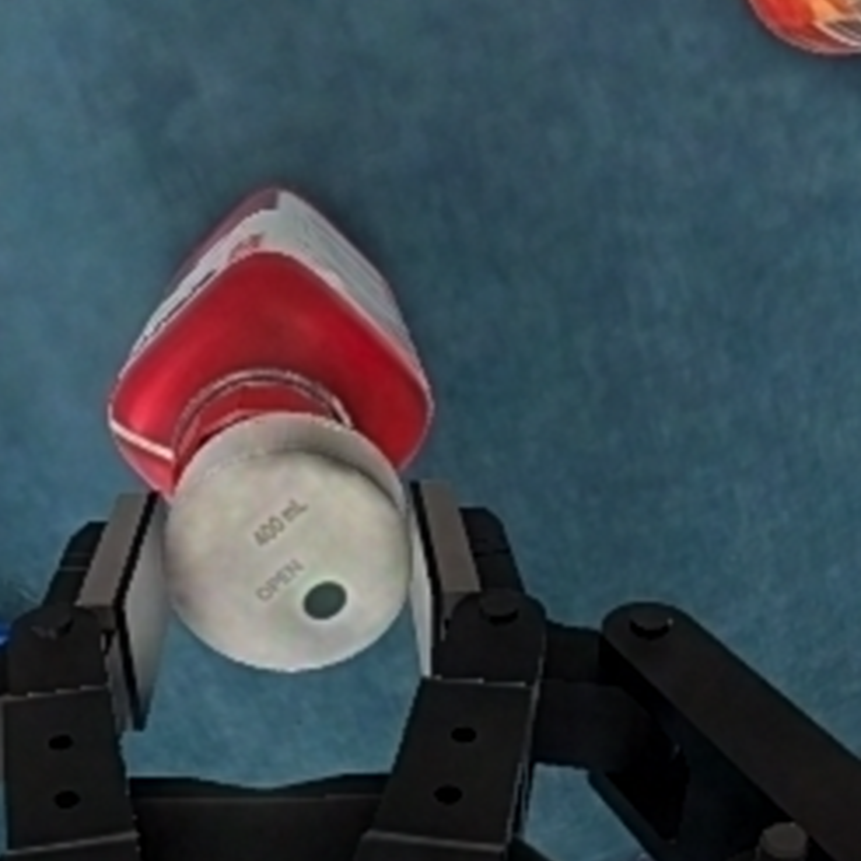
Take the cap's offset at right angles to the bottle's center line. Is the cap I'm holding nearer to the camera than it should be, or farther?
It's nearer than it should be.

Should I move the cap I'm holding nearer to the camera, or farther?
I should move it farther.

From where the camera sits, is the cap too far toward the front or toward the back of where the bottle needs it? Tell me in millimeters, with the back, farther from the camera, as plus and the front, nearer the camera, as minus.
-2.9 mm

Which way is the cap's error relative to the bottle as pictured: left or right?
Right

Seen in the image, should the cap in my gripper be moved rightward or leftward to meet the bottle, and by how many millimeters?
Leftward, 5.1 mm

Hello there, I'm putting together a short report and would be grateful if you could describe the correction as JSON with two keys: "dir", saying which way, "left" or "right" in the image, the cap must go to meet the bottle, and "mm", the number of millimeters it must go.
{"dir": "left", "mm": 5.1}
